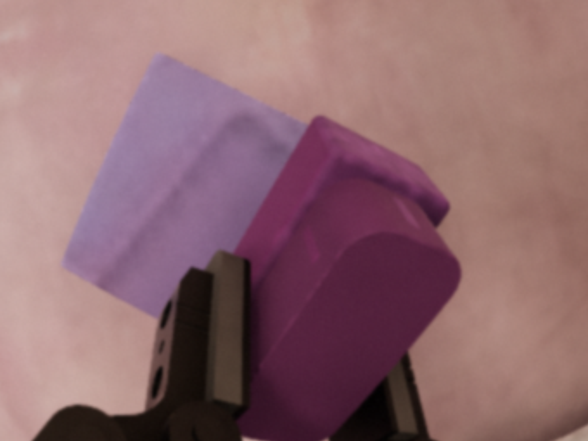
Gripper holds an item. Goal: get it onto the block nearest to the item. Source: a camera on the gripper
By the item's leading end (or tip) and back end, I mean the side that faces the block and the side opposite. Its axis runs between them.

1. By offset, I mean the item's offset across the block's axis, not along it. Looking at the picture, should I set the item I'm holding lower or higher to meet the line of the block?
higher

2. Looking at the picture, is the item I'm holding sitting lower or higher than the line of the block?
lower

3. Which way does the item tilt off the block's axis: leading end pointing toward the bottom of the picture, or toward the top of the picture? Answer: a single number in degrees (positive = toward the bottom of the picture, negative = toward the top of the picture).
-25

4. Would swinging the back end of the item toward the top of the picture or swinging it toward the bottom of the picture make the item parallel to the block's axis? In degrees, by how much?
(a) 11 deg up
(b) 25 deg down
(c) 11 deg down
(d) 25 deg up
d

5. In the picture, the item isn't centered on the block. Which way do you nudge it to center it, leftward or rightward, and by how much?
Leftward, 24.6 mm

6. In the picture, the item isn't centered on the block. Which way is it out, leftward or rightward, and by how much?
Rightward, 24.6 mm

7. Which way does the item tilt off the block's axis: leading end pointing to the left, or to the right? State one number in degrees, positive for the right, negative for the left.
-5

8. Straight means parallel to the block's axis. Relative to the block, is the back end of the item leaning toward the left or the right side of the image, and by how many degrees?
Toward the right side, 5 degrees

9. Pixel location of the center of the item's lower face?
(303, 249)

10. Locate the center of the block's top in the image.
(208, 215)

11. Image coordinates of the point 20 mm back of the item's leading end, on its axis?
(319, 302)

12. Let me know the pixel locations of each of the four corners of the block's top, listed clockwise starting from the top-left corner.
(155, 49), (372, 154), (267, 371), (56, 270)

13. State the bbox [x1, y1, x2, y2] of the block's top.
[56, 49, 372, 371]

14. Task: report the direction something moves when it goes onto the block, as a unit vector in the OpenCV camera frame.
[-0.13, 0.00, 0.99]

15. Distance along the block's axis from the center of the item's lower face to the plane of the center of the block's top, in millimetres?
Hard to tell when looking along the axis: probably 17 to 32 mm. A look from the side would help.

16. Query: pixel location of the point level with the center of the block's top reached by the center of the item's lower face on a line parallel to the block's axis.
(296, 238)
